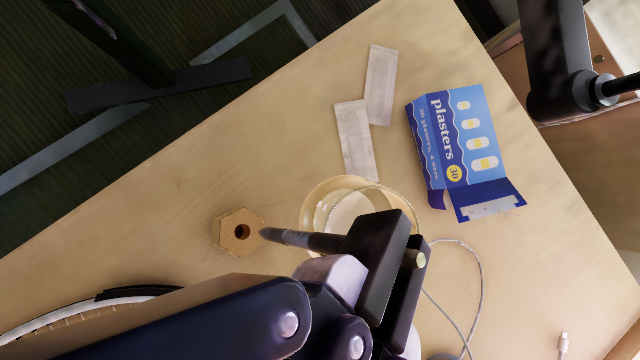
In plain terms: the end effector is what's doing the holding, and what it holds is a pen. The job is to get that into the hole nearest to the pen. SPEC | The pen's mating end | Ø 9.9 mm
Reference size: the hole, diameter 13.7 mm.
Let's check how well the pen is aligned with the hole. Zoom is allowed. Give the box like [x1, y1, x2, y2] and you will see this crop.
[200, 190, 300, 290]
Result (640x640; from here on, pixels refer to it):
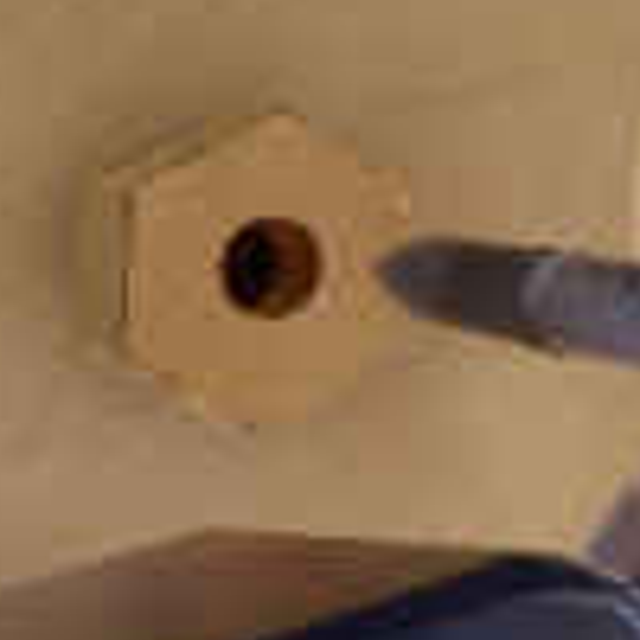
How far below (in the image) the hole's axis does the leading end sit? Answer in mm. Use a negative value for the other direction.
0
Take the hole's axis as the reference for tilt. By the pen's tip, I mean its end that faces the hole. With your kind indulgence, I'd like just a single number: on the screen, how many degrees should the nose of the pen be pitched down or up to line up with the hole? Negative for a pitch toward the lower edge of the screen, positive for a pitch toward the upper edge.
-2.3°
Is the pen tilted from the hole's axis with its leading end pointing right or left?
left
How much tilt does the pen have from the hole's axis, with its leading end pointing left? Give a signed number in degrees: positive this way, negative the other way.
2.1
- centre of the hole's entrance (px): [272, 267]
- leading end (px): [377, 269]
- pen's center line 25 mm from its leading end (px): [459, 283]
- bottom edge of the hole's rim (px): [269, 320]
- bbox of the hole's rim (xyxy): [220, 215, 322, 319]
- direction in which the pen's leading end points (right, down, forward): [-0.54, 0.11, 0.83]
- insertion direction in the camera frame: [-0.51, 0.15, 0.84]
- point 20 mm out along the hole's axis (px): [313, 269]
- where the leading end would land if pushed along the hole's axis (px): [303, 265]
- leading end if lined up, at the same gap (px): [343, 271]
